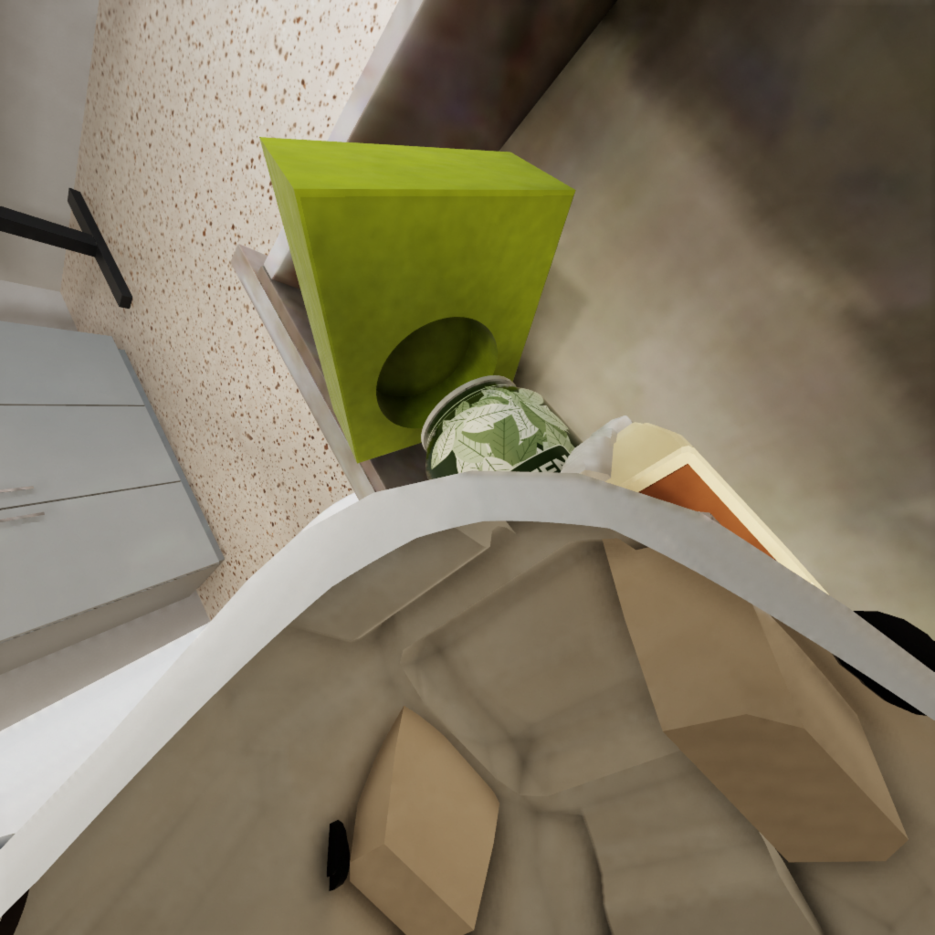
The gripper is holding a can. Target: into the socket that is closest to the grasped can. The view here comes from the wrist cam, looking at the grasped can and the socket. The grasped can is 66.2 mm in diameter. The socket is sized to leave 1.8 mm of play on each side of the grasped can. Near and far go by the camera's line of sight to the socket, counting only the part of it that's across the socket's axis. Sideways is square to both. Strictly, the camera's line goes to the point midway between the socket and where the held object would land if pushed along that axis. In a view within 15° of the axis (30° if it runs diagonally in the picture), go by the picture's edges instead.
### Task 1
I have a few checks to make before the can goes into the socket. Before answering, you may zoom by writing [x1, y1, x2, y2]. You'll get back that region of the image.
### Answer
[310, 250, 540, 480]
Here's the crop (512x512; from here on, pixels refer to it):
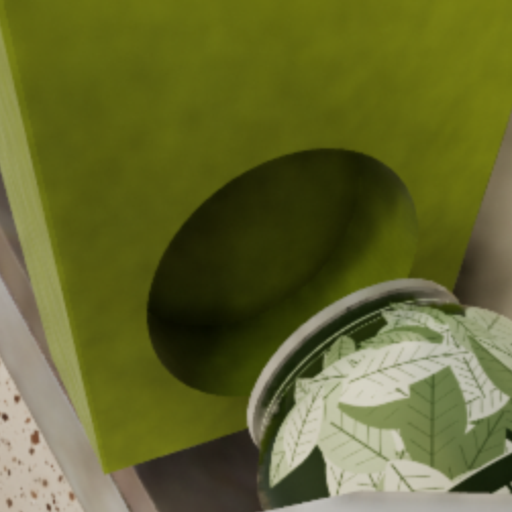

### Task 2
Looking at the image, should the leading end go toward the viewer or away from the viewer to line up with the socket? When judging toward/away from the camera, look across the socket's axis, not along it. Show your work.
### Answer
Leading end at (356, 375), socket at (291, 289)
Gap along the axis ≈ 27.5 mm
Pushed straight in, it lands at (300, 297)
Its miss has a component of 11.9 px away from the viewer
Scale that way ≈ 2.83 px/mm
Offset = 11.9 / 2.83 = 4.2 mm
Final answer: Toward

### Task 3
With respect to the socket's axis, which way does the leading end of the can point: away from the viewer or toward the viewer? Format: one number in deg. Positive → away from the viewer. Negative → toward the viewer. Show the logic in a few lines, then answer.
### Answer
Leading end at (356, 375)
30 mm back along its center line: (428, 476)
If it were straight, that would be at (427, 475)
The difference has a component of 1.4 px away from the viewer
At about 1.93 px/mm, that's 1.4 / 1.93 = 0.7 mm
Its rear end leans asin(0.7 / 30) = 1° that way, so its leading end points toward the viewer
Final answer: -1

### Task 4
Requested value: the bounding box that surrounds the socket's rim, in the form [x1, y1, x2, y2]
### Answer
[148, 148, 417, 396]

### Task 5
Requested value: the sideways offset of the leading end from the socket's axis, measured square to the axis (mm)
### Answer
4.3 mm
